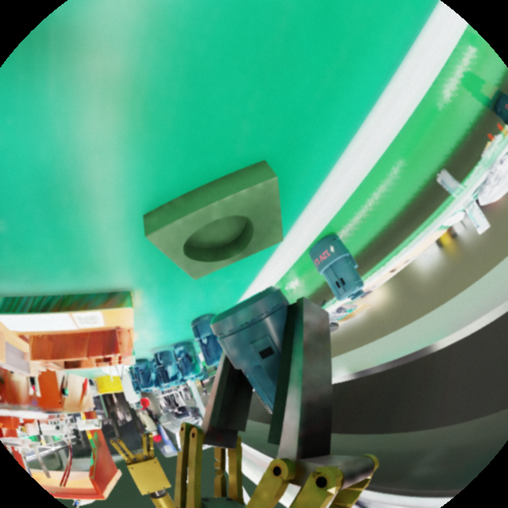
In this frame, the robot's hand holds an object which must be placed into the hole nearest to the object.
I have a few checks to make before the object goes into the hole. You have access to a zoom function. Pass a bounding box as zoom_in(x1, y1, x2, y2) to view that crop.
zoom_in(130, 140, 400, 410)
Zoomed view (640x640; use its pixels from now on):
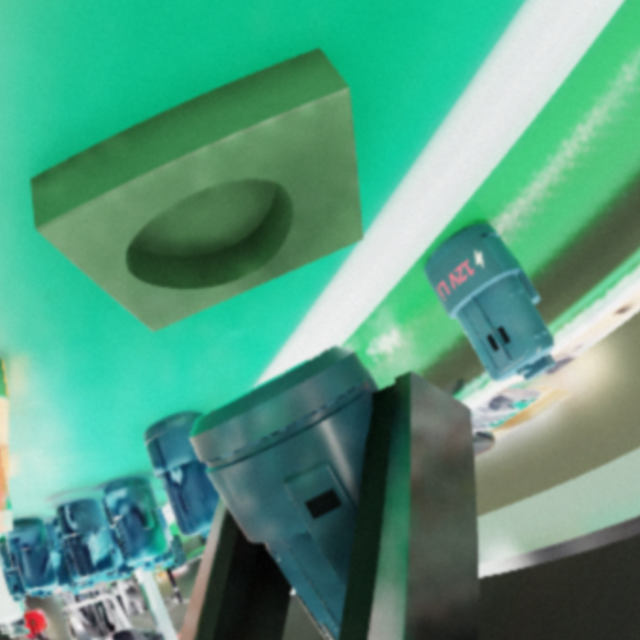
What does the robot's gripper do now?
Swing the object's back end 6.3° left and 17.8° closer to the camera, pivoting on its leading end. Shift the object 2.8 mm closer to the camera. Then slide it straight in.
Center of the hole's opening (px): (215, 242)
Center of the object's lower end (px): (267, 381)
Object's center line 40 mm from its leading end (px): (346, 520)
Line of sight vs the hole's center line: 56.5°
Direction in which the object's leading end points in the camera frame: [-0.48, -0.87, 0.15]
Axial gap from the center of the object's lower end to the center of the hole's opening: 40.6 mm
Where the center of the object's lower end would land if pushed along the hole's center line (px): (215, 248)
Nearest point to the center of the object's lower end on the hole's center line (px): (268, 377)
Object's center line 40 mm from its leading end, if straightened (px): (333, 536)
